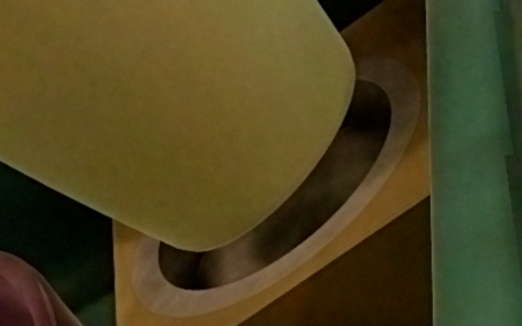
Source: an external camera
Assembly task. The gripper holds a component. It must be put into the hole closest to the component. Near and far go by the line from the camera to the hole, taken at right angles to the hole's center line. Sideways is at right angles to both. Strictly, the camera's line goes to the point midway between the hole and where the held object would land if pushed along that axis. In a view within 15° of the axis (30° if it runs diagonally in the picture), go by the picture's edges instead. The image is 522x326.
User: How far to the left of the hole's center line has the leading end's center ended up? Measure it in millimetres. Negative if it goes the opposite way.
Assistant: -3

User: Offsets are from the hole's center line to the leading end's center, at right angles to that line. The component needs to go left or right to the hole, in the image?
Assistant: Left

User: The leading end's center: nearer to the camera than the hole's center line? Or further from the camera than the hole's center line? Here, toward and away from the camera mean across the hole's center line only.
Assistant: further

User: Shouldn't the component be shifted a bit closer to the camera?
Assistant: Yes
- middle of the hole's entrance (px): (271, 181)
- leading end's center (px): (263, 149)
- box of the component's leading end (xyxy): [174, 47, 359, 255]
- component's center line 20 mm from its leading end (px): (193, 89)
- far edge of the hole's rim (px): (234, 137)
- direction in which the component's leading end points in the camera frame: [0.69, 0.57, 0.45]
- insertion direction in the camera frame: [0.58, 0.66, 0.47]
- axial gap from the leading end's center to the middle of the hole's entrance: 5 mm
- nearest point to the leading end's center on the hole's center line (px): (255, 163)
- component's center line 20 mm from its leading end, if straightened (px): (204, 79)
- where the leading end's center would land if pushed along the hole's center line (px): (279, 168)
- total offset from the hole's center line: 4 mm
